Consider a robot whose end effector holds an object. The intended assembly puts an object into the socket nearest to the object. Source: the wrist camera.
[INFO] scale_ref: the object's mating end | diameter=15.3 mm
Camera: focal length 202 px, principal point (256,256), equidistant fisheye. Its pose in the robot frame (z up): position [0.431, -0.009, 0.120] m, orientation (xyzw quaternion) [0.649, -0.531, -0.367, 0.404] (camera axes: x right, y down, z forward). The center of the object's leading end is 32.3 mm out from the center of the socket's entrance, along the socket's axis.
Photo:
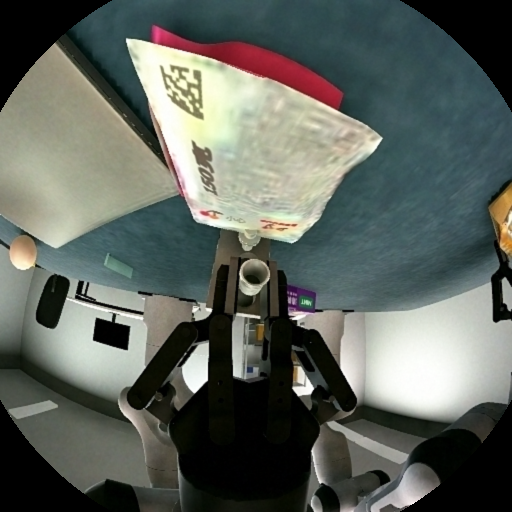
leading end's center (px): (249,285)

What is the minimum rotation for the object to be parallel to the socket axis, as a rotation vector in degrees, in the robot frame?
[0, -5, 0]
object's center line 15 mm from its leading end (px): (253,276)

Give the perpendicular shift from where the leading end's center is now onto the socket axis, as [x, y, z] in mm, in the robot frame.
[0.0, 0.1, 0.0]
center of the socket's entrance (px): (244,295)
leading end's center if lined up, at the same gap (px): (249,285)
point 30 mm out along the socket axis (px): (249,286)

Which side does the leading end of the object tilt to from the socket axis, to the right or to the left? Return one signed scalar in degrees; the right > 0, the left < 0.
0

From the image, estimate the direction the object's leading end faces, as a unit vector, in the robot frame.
[-1.00, -0.01, 0.09]

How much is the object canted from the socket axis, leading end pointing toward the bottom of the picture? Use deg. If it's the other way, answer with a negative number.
5
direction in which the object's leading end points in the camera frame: [-0.16, 0.48, 0.86]
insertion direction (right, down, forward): [-0.17, 0.39, 0.90]
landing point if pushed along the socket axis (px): (244,295)
